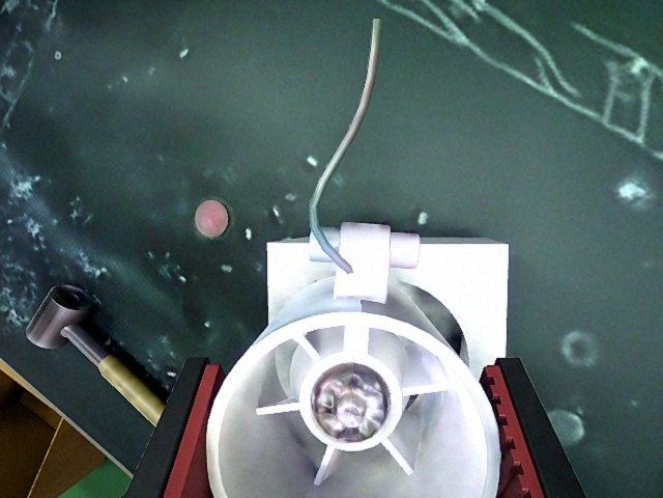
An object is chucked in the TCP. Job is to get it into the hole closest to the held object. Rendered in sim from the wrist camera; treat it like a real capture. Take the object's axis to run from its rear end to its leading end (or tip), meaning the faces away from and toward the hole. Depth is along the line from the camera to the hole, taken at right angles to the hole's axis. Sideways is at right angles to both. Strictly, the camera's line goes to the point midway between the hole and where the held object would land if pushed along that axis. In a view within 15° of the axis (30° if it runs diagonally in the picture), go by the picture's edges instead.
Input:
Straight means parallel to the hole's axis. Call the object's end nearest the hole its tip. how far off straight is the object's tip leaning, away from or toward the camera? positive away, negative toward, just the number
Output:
+4°

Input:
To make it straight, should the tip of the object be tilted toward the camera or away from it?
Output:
The tip should be tilted 4° toward the camera.

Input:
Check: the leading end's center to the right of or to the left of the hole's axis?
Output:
Left

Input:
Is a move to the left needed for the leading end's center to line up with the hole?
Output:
No

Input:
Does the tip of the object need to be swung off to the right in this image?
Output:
Yes.

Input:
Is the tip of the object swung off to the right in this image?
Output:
No.
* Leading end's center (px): [350, 357]
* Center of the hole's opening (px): [385, 358]
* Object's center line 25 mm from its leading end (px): [350, 390]
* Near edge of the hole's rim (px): [415, 285]
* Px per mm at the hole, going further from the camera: 2.7
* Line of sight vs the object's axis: 20 deg
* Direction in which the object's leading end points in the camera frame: [0.05, -0.07, 1.00]
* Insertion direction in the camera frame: [0.23, -0.07, 0.97]
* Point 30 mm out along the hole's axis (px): [374, 395]
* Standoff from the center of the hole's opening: 12.6 mm
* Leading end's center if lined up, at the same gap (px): [381, 371]
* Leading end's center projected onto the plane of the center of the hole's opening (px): [357, 345]
